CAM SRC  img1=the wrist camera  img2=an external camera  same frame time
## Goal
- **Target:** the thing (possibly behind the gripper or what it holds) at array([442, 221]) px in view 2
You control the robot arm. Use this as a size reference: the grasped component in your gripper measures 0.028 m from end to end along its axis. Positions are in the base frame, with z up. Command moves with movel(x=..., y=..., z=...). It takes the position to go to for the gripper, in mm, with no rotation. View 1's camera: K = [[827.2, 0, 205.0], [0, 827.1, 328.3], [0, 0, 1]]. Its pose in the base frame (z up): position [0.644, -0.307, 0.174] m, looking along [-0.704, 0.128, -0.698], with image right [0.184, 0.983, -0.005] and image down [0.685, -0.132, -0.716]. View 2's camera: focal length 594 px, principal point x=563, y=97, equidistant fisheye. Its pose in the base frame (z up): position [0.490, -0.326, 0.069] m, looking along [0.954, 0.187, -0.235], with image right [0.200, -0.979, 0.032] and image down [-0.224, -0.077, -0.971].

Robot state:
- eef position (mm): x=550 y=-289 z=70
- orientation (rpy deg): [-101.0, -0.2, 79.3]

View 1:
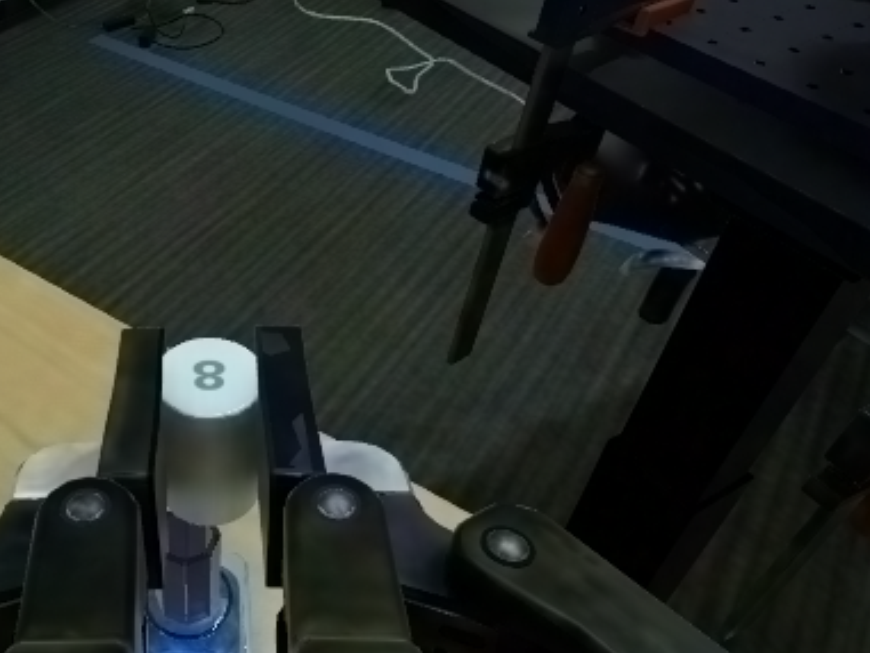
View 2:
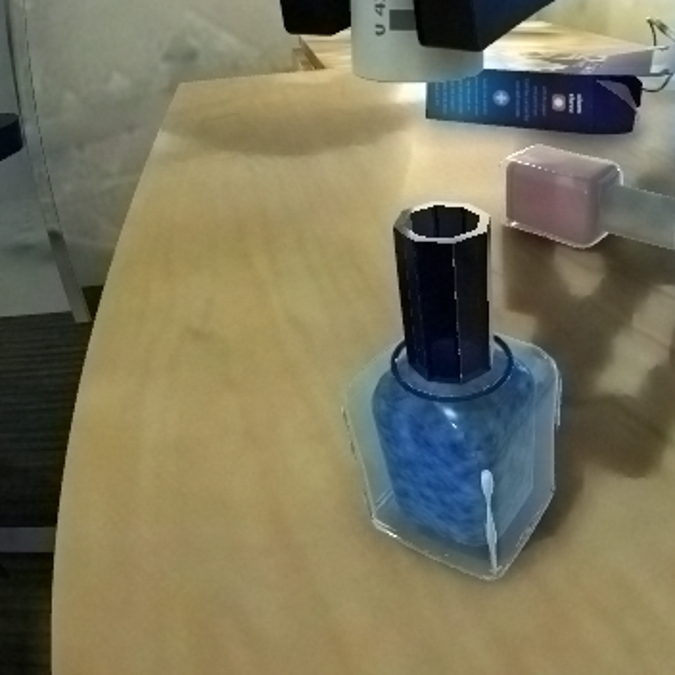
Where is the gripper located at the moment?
x=550 y=-289 z=70

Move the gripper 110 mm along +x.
movel(x=660, y=-289, z=70)
